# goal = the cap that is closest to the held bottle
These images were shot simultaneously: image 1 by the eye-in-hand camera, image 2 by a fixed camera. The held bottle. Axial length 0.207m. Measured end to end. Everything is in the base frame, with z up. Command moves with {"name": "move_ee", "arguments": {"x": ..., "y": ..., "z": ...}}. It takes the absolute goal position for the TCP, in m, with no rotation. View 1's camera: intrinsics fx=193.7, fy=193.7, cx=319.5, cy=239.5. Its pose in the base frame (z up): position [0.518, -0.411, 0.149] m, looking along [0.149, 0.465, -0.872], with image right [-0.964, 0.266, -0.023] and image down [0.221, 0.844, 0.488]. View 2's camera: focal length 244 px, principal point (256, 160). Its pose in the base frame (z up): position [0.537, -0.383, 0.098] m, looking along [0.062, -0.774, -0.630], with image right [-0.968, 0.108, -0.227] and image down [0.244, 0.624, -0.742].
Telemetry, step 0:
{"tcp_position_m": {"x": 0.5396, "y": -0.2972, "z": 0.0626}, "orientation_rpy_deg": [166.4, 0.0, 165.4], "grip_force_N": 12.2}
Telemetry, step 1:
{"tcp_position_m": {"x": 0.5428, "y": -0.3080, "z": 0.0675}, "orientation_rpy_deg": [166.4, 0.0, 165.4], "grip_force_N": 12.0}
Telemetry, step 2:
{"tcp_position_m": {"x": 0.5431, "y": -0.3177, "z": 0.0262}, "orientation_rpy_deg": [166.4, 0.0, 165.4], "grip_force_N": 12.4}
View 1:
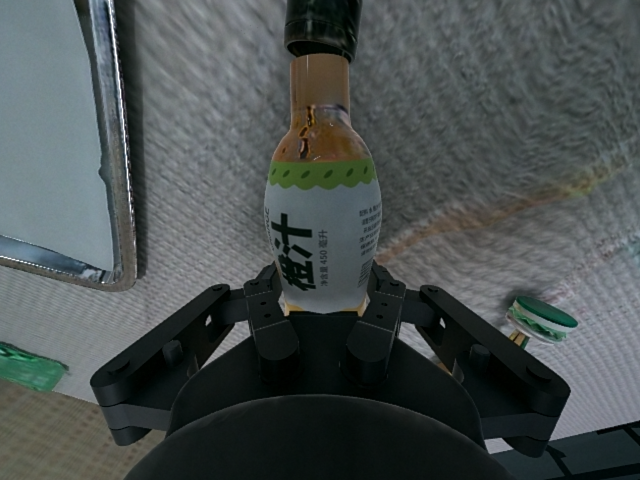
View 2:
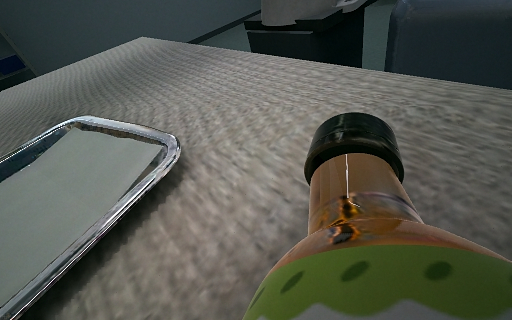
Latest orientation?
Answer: [166.4, 0.0, 165.4]
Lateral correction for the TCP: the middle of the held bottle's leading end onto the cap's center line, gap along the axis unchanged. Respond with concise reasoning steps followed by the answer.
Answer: Now at {"x": 0.5431, "y": -0.3177, "z": 0.0262}
Move by {"x": 0.0002, "y": -0.0001, "z": -0.0002}
x: 0.5431 + 0.0002 = 0.5433
y: -0.3177 - 0.0001 = -0.3178
z: 0.0262 - 0.0002 = 0.0260
=> {"name": "move_ee", "arguments": {"x": 0.5433, "y": -0.3178, "z": 0.0260}}
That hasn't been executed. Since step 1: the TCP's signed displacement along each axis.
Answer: {"x": 0.0003, "y": -0.0097, "z": -0.0413}
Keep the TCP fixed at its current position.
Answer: {"name": "move_ee", "arguments": {"x": 0.5431, "y": -0.3177, "z": 0.0262}}
